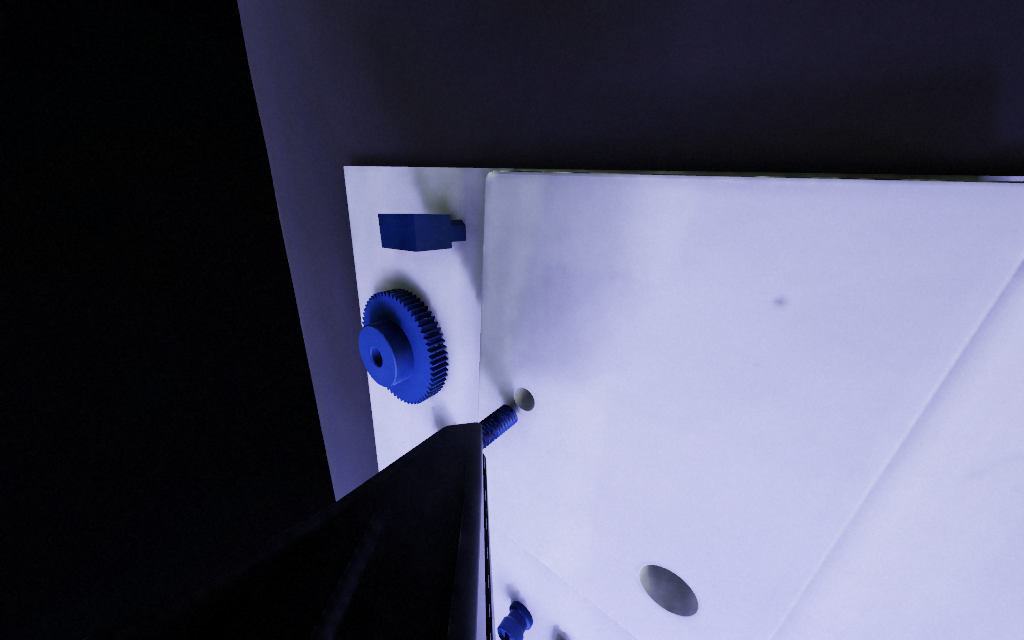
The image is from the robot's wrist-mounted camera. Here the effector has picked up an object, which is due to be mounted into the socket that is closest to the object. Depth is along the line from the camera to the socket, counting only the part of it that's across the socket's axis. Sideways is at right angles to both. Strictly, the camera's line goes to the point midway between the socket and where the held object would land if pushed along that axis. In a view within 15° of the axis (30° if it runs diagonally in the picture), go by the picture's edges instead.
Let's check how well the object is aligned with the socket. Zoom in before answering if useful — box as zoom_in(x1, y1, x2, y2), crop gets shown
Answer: zoom_in(450, 350, 550, 450)
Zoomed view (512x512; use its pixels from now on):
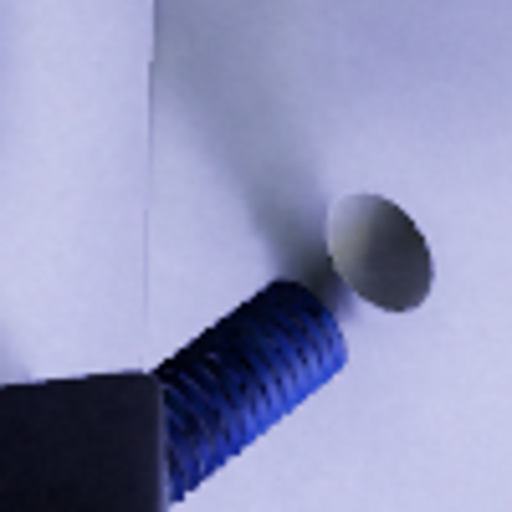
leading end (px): (306, 325)
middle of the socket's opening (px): (377, 252)
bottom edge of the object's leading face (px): (341, 373)
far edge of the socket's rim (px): (343, 280)
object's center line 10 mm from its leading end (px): (205, 405)
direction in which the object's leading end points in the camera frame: [0.69, -0.37, 0.62]
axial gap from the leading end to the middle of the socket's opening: 2.7 mm
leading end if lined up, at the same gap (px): (355, 270)
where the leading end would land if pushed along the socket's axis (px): (328, 307)
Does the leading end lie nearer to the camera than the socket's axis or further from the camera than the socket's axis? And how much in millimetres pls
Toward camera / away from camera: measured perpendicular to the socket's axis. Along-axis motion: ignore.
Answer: further, 7.6 mm
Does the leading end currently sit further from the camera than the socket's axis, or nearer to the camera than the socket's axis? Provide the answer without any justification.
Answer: further
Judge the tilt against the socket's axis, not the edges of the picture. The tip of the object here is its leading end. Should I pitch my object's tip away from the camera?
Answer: Yes.
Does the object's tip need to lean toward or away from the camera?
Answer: It needs to lean away from the camera.
